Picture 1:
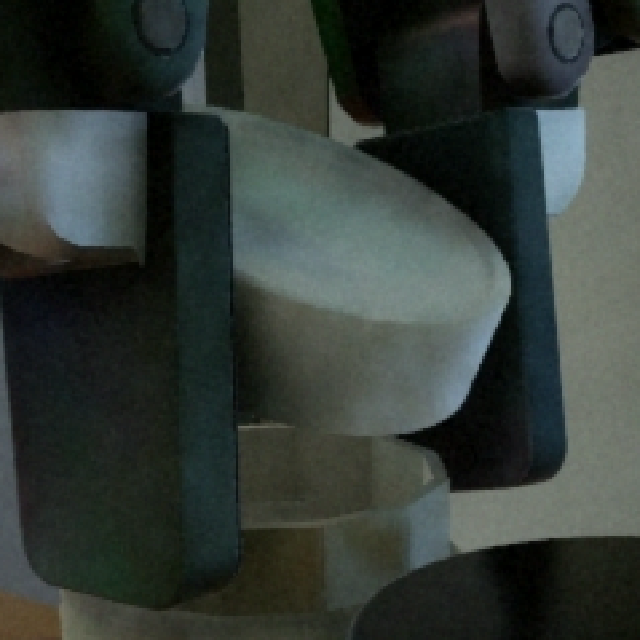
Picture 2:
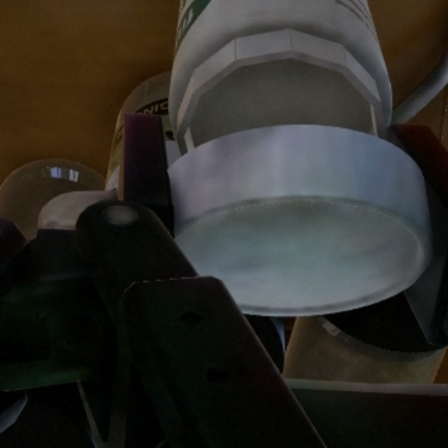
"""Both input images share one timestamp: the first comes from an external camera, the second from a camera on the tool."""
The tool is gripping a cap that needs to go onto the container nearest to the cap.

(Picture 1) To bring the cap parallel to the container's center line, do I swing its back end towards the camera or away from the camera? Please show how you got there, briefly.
If it were straight, the cap would be seen about 79° from end-on
It's seen about 65° from end-on
Its back end leans 79 - 65 = 14° towards the camera, so its leading end points away from the camera
Answer: Away

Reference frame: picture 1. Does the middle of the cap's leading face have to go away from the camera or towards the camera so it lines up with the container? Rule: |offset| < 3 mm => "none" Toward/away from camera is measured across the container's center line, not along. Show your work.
Picture 1: leading end at (259, 313), container at (262, 471)
Picture 2: leading end at (287, 195), container at (281, 142)
Let g be the gap along the axis, d the offset away from picture 1's camera, and s the offset to the right in picture 1
s ≈ 0.2 mm
In picture 1 it looks 14.9 mm out along the axis: 0.96 g + 0.28 d = 14.9
In picture 2 it looks 0.1 mm across the axis (right is positive): 0.84 d + 0.54 s = 0.1
Solving: g = 15.5 mm, d = 0.0 mm
Answer: none

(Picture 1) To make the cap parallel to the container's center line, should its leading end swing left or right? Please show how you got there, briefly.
Leading end at (259, 313)
10 mm back along its center line: (294, 220)
If it were straight, that would be at (256, 207)
The difference has a component of 37.2 px right
At about 10.81 px/mm, that's 37.2 / 10.81 = 3.4 mm
Its back end leans asin(3.4 / 10) = 20° that way, so its leading end points left
Answer: Right
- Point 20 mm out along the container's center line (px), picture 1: (255, 266)
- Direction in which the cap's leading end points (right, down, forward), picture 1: [-0.31, 0.83, 0.46]
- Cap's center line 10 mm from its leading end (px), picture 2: (292, 252)
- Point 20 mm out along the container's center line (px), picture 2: (288, 211)
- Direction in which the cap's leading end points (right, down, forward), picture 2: [0.05, -0.81, 0.58]
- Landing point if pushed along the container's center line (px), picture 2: (282, 143)
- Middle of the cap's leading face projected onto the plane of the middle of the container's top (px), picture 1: (264, 471)

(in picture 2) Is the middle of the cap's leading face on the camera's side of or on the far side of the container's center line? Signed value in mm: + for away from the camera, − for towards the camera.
0.2
